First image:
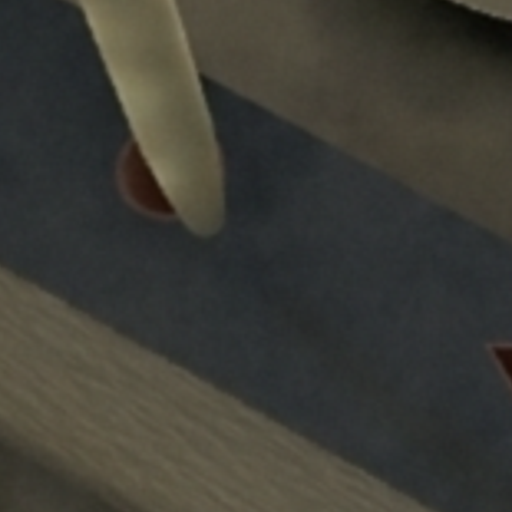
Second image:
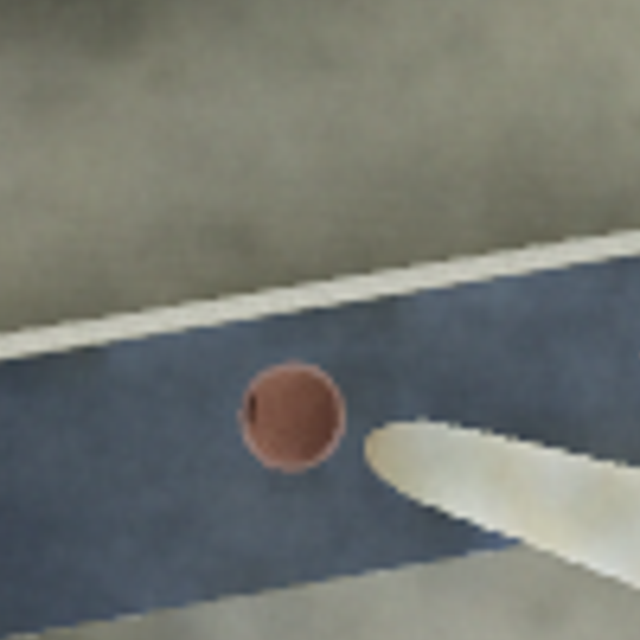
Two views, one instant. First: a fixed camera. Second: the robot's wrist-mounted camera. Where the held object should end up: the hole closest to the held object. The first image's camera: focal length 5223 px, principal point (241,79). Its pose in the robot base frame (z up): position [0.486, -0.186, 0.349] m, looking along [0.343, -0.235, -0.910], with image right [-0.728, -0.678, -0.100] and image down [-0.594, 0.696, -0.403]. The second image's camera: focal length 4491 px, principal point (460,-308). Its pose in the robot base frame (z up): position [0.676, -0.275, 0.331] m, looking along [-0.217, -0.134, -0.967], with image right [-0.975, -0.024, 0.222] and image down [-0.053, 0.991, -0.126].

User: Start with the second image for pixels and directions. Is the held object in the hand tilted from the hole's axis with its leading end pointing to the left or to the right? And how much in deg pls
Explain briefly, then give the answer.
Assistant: Leading end at (380,447)
50 mm back along its center line: (524,487)
If it were straight, that would be at (546,477)
The difference has a component of 22.7 px to the left
At about 15.78 px/mm, that's 22.7 / 15.78 = 1.4 mm
Its tail end leans asin(1.4 / 50) = 2° that way, so its leading end points to the right
Answer: right, 2°
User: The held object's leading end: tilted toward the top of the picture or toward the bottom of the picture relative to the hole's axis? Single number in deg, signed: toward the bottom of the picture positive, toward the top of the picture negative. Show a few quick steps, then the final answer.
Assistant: Leading end at (380,447)
50 mm back along its center line: (524,487)
If it were straight, that would be at (546,477)
The difference has a component of 10.4 px toward the bottom of the picture
At about 16.48 px/mm, that's 10.4 / 16.48 = 0.6 mm
Its tail end leans asin(0.6 / 50) = 1° that way, so its leading end points toward the top of the picture
Answer: -1
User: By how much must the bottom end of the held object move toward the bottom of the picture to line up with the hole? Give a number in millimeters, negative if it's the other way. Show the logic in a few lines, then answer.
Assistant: Leading end at (380,447), hole at (292,416)
Gap along the axis ≈ 3.0 mm
Pushed straight in, it lands at (372,445)
Its miss has a component of 29.8 px toward the bottom of the picture
Scale that way ≈ 13.89 px/mm
Offset = 29.8 / 13.89 = 2.1 mm
Answer: -2.1
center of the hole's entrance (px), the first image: (170,169)
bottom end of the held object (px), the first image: (207,223)
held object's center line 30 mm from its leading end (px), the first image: (145,46)
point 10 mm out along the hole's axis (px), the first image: (154,114)
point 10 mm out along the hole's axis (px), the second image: (318,420)
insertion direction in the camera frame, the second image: [-0.22, 0.13, 0.97]
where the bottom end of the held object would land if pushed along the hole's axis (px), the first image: (211,239)
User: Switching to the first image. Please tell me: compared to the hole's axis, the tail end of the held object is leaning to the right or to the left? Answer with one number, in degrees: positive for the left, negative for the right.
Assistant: 2
